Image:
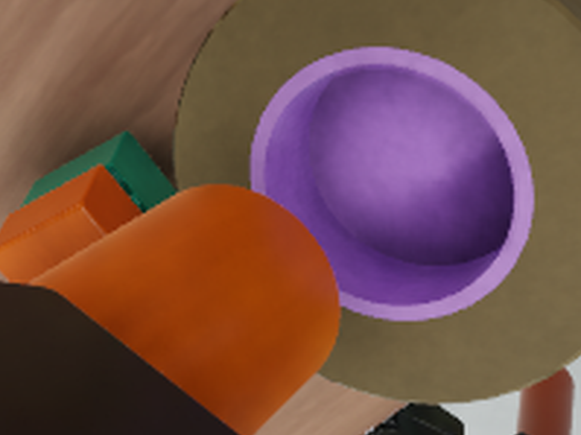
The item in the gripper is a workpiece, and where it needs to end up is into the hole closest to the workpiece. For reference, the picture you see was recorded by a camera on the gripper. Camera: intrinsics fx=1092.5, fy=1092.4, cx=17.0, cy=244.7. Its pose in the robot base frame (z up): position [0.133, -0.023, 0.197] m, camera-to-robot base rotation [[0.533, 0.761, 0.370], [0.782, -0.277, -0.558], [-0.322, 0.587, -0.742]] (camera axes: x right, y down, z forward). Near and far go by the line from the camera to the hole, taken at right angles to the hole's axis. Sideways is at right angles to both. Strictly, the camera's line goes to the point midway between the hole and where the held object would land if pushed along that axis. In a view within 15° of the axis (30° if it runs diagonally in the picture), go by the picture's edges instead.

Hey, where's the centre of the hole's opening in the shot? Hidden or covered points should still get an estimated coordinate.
(380, 189)
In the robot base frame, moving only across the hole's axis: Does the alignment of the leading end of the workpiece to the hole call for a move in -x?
yes
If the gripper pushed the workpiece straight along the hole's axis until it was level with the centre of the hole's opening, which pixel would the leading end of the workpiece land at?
(298, 238)
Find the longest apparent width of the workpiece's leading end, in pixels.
227 px
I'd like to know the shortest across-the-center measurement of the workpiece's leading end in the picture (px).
181 px
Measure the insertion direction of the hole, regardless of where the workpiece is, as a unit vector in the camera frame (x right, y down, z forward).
[0.61, -0.35, 0.71]
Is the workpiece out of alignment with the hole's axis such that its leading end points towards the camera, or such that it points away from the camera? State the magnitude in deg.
0°
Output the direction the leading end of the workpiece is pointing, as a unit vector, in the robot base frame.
[0.33, 0.18, -0.93]
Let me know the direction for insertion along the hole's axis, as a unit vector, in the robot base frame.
[0.32, 0.18, -0.93]
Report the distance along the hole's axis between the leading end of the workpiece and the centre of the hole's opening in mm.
19 mm
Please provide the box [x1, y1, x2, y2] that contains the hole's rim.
[264, 64, 514, 305]
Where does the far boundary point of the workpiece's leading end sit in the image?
(169, 343)
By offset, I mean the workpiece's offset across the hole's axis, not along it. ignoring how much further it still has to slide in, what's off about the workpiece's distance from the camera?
it's too far
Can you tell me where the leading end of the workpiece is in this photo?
(235, 289)
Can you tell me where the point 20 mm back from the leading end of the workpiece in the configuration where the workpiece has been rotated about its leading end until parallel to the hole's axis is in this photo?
(154, 354)
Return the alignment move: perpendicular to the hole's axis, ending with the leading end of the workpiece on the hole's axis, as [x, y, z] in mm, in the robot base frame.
[-4.4, 14.0, 1.2]
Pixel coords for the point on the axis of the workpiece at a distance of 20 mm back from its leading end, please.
(153, 352)
